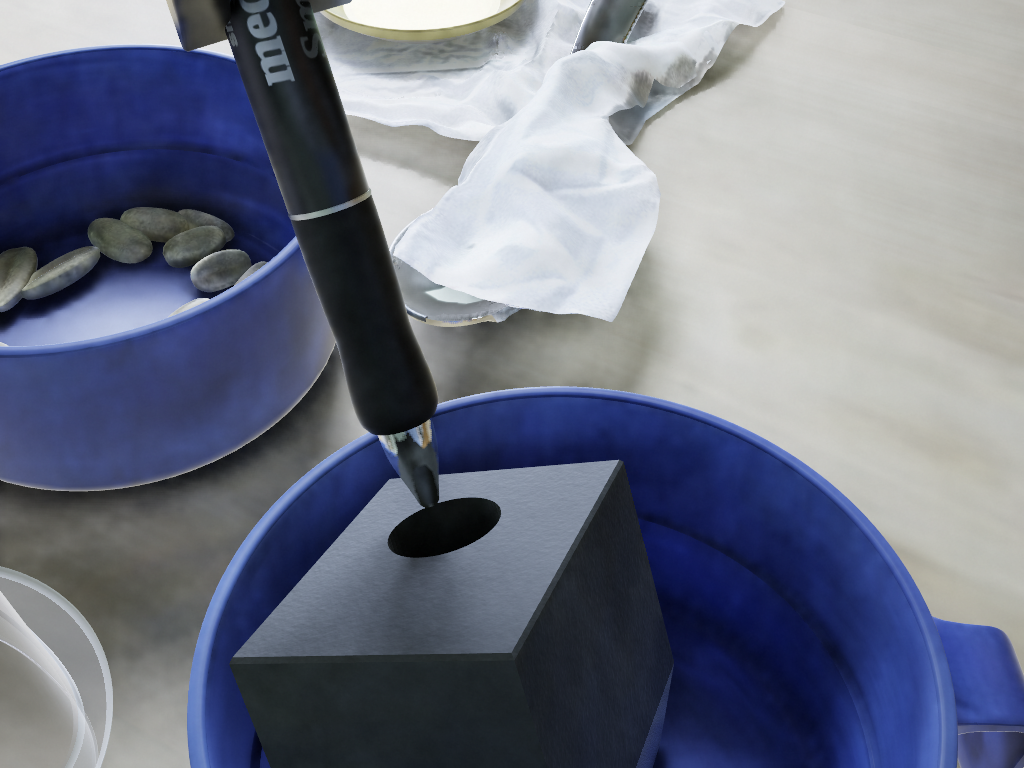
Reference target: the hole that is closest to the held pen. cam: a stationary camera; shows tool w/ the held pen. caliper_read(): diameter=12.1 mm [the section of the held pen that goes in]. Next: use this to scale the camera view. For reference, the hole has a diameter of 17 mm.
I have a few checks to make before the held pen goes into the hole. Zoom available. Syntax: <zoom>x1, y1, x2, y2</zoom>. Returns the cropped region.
<zoom>230, 210, 640, 620</zoom>
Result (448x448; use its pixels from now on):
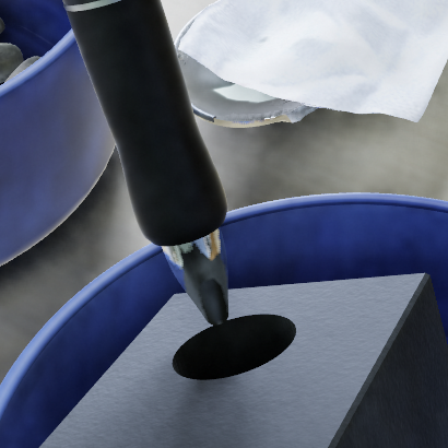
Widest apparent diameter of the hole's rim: 129 px
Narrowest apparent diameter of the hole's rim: 55 px
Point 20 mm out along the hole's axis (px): (191, 209)

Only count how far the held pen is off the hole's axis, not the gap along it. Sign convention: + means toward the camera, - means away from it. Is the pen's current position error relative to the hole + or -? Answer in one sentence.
The error is -.

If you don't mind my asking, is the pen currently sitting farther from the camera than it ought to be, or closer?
farther
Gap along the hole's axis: 2.3 mm

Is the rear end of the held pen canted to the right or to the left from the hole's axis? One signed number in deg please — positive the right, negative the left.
-1

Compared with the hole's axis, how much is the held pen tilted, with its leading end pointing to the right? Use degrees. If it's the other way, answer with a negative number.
1
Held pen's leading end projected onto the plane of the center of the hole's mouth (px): (223, 335)
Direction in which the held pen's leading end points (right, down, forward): [0.27, 0.90, 0.35]

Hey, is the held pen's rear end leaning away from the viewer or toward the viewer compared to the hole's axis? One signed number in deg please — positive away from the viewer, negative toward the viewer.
-1
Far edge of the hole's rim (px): (226, 320)
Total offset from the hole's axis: 4.2 mm
